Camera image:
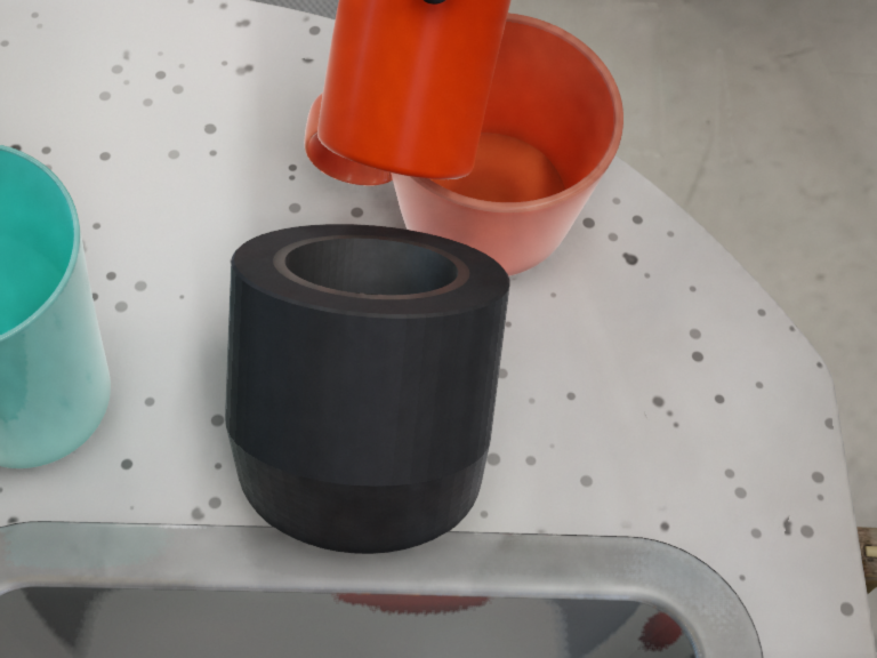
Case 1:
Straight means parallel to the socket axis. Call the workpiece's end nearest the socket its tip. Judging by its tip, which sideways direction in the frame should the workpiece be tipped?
Right
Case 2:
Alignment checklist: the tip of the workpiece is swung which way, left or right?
left
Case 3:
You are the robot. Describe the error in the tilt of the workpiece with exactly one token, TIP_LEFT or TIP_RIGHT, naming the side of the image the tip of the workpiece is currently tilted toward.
TIP_LEFT
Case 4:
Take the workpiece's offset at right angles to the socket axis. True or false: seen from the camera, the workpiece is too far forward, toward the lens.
False
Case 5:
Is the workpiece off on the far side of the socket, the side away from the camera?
Yes
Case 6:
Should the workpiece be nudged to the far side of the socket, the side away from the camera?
No
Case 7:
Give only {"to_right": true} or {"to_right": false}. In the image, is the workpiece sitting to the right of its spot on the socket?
{"to_right": true}
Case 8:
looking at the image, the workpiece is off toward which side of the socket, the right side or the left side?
the right side
